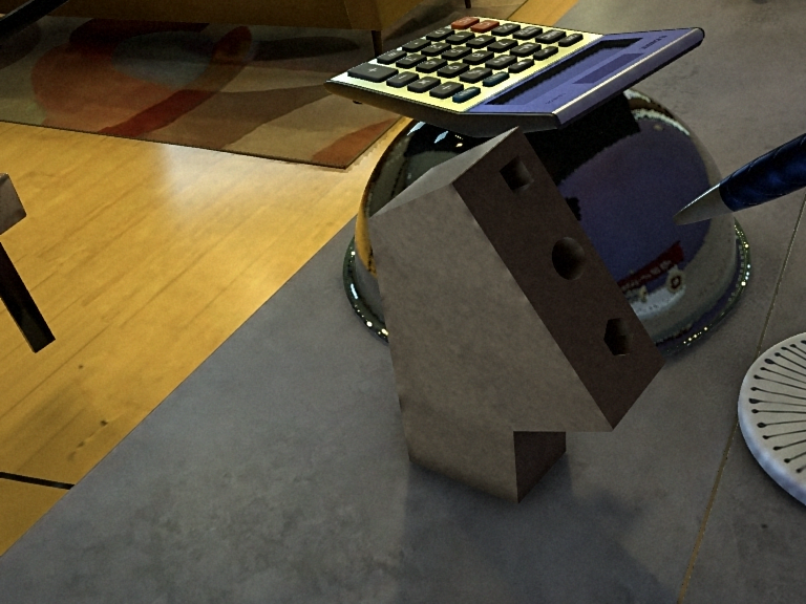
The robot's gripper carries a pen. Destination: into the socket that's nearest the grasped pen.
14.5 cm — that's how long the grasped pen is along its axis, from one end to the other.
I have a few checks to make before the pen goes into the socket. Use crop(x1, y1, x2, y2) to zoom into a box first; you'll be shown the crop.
crop(430, 70, 790, 430)
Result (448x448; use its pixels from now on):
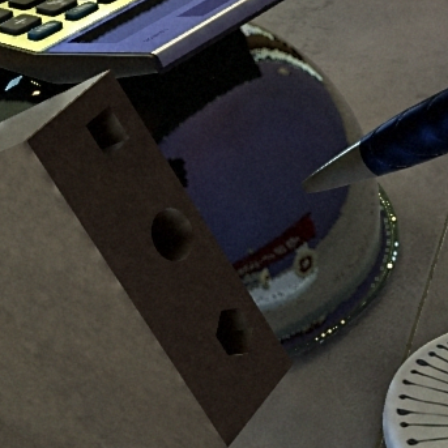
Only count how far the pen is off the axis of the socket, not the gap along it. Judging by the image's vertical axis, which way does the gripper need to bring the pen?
Down
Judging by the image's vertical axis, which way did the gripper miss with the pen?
Up
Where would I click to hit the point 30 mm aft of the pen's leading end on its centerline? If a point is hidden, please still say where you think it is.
(443, 123)
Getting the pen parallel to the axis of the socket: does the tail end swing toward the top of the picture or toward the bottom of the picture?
down
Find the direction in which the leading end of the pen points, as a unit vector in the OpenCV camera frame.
[-0.54, 0.30, 0.79]
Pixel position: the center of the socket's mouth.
(172, 234)
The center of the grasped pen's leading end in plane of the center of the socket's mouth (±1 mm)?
no
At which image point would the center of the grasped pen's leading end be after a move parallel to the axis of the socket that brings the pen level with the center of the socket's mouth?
(189, 218)
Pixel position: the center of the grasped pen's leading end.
(306, 186)
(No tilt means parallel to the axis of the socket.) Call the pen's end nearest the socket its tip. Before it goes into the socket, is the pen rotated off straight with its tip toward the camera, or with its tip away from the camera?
It's rotated with its tip toward the camera.
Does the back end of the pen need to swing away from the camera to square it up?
No
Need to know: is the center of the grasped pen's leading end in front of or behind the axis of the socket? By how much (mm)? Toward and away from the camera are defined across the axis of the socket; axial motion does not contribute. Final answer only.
behind, 6.1 mm
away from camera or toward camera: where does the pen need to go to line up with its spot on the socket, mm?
toward camera, 6.1 mm
